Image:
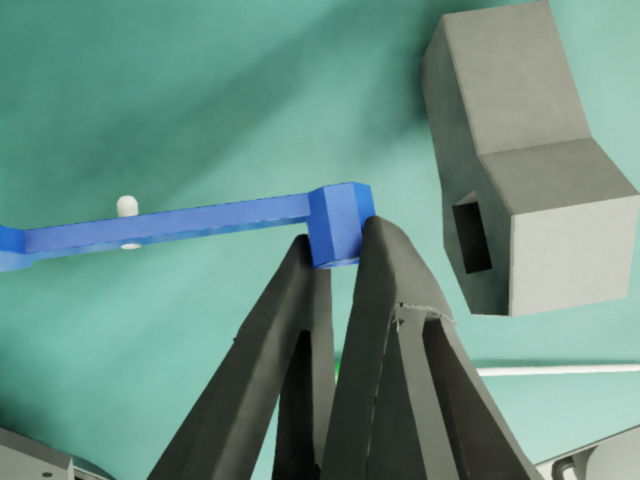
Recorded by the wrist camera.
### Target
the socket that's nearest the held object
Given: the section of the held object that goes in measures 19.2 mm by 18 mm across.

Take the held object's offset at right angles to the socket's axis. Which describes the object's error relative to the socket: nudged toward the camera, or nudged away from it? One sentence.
It's nudged away from the camera.

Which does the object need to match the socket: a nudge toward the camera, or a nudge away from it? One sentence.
It needs a nudge toward the camera.

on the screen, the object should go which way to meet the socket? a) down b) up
a
